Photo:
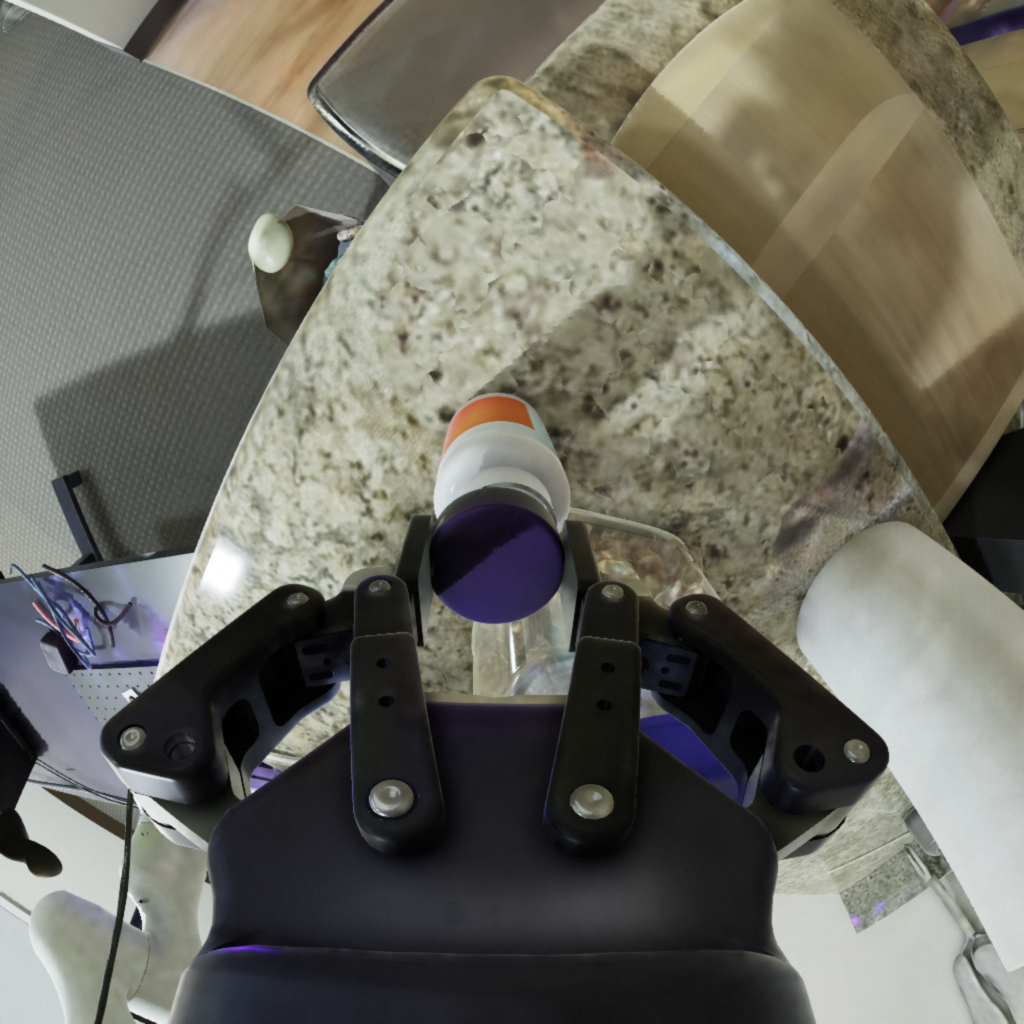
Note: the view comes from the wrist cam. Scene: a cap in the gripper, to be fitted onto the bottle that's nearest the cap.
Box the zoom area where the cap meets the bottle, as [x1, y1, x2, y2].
[400, 450, 620, 670]
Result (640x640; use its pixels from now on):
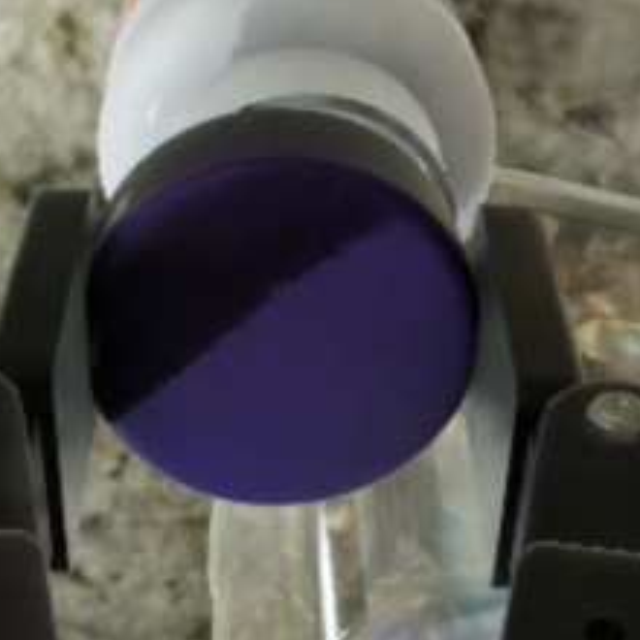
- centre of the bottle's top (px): [306, 235]
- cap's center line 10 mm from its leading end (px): [279, 327]
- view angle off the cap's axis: 29°
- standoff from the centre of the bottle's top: 9.3 mm
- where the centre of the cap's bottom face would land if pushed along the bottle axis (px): [274, 240]
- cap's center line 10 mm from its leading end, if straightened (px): [278, 327]
